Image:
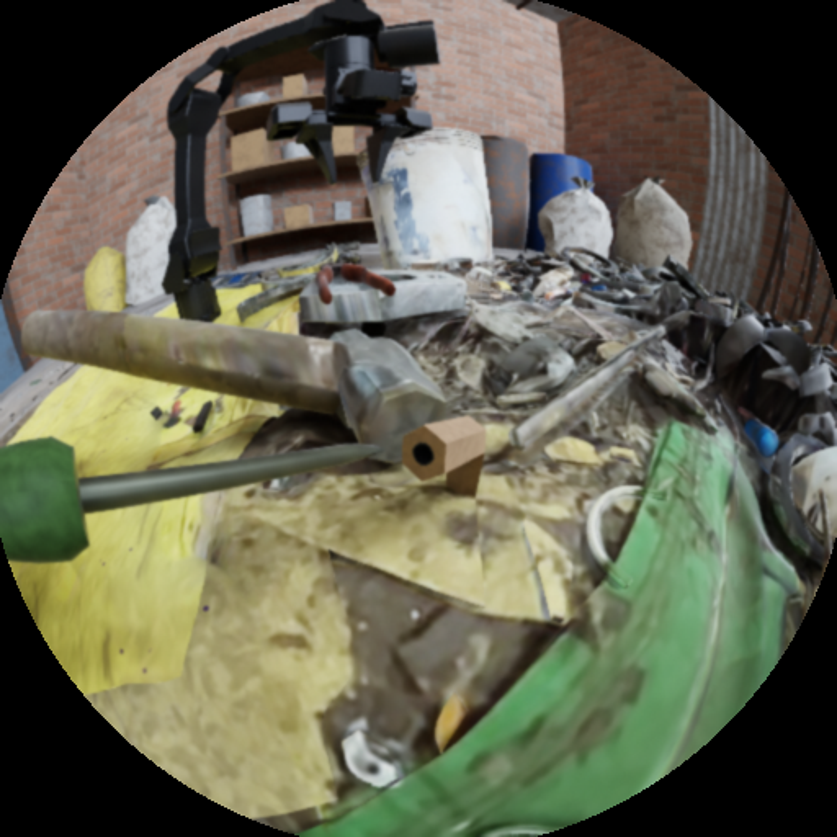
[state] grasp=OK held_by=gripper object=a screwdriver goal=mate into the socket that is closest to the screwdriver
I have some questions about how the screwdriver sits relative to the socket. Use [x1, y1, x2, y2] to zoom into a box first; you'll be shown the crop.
[280, 320, 470, 510]
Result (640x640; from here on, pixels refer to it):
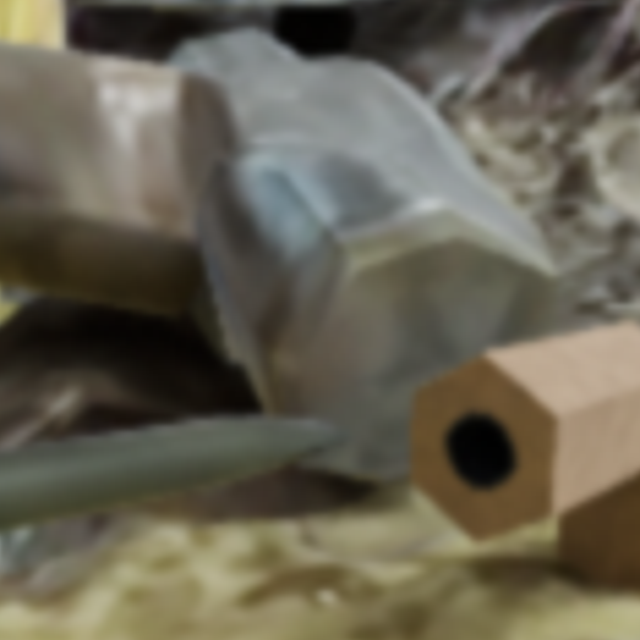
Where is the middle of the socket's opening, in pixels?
(480, 451)
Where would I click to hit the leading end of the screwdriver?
(330, 430)
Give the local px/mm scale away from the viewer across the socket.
9.8
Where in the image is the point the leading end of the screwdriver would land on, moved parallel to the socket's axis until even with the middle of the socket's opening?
(375, 419)
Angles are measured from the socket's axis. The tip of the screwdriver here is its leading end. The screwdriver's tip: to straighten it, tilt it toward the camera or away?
Toward, by 8°.
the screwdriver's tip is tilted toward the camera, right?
no
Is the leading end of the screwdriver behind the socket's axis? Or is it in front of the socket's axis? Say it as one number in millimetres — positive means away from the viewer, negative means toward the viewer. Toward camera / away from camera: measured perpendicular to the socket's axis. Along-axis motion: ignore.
10.0
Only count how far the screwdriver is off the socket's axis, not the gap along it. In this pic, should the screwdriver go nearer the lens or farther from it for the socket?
Nearer
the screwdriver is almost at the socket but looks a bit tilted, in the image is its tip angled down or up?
its tip is angled down.
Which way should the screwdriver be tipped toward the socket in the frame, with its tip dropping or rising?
rising
